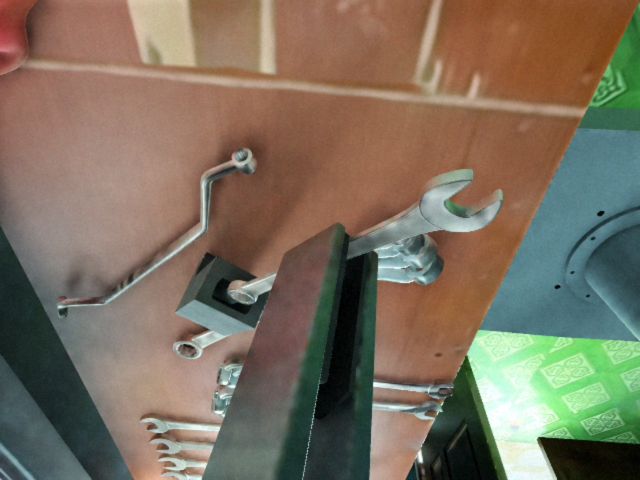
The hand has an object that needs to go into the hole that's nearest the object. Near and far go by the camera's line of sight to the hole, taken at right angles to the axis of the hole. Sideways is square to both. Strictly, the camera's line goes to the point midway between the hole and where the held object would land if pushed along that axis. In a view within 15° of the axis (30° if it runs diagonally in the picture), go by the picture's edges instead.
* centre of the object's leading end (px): (235, 295)
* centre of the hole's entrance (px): (234, 296)
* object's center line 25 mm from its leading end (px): (262, 284)
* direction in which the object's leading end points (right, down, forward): [-0.66, 0.31, 0.68]
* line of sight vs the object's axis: 31.6°
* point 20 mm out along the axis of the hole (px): (247, 289)
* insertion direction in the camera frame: [-0.49, 0.28, 0.83]
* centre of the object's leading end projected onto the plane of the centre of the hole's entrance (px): (234, 296)
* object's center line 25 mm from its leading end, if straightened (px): (252, 287)
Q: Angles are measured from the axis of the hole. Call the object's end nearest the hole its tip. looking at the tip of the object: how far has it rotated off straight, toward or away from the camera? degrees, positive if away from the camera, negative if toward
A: -12.6°
